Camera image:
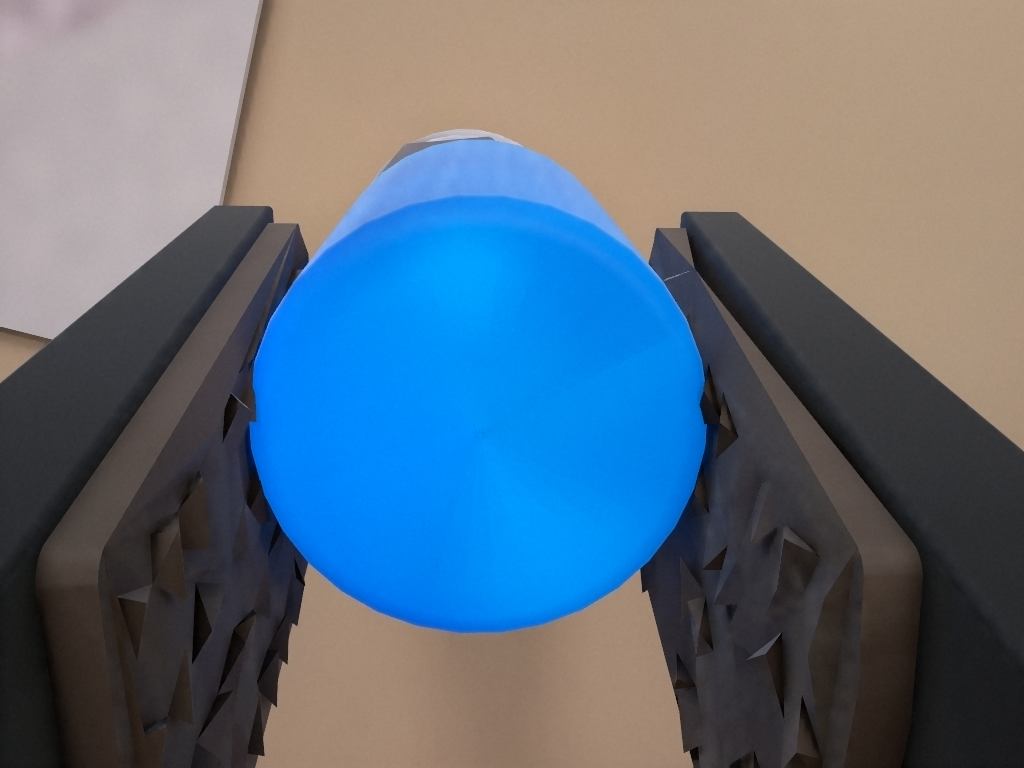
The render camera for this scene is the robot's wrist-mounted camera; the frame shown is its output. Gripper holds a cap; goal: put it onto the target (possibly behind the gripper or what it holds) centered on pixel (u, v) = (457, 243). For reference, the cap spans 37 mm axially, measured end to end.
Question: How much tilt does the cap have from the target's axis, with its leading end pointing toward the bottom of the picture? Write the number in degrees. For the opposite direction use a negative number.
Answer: -8.7
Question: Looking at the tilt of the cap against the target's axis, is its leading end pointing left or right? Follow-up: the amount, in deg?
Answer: 0.7° left
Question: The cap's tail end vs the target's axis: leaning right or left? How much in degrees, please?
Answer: 0.7° right
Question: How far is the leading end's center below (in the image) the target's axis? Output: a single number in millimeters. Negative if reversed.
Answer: +3.4
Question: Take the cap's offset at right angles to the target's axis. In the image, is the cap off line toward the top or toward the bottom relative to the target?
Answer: Toward the bottom
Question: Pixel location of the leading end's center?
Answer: [477, 286]
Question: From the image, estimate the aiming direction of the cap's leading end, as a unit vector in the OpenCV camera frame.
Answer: [-0.03, -0.29, 0.96]
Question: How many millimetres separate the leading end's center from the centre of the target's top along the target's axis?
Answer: Can't tell exactly from nearly end-on: about 3 to 14 mm. A look from the side would help.
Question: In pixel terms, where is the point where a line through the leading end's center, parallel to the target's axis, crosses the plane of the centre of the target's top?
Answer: [477, 283]
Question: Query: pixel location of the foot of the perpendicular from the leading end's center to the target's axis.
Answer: [455, 244]
